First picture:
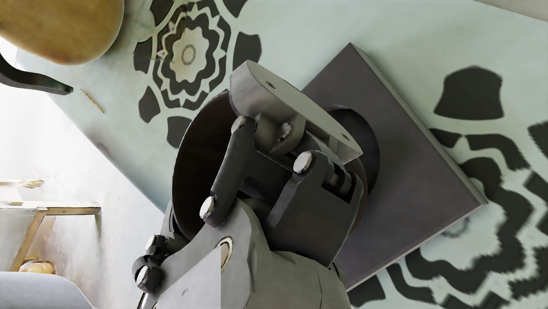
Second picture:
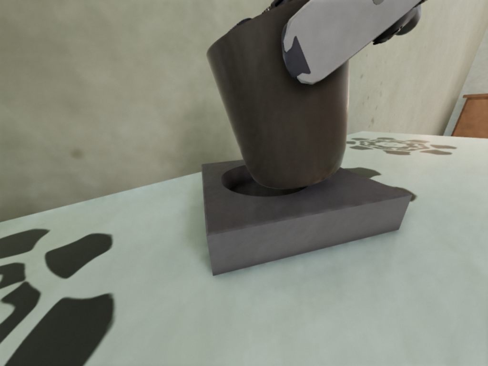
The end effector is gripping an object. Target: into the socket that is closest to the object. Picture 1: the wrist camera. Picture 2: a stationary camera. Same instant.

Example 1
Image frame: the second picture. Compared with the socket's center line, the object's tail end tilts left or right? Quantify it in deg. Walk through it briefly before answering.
Leading end at [293, 165]
50 mm back along its center line: [281, 93]
If it were straight, that would be at [298, 90]
The difference has a component of 18.3 px left
At about 1.66 px/mm, that's 18.3 / 1.66 = 11.0 mm
Its tail end leans asin(11.0 / 50) = 13° that way, so its leading end points right
Answer: 13 degrees left

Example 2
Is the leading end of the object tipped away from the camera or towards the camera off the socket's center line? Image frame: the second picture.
away
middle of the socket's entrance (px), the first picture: [325, 160]
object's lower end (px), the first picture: [323, 195]
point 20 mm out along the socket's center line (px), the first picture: [308, 158]
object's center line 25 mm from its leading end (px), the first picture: [294, 187]
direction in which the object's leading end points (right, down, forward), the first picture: [0.72, 0.25, 0.65]
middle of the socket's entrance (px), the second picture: [264, 176]
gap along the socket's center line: 9.2 mm
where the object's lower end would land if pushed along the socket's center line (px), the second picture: [292, 177]
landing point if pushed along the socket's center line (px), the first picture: [330, 195]

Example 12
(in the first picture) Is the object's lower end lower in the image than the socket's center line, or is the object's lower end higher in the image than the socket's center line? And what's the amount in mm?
21.3 mm lower

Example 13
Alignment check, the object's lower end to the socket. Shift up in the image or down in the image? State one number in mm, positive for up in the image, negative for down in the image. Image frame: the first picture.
+21.3
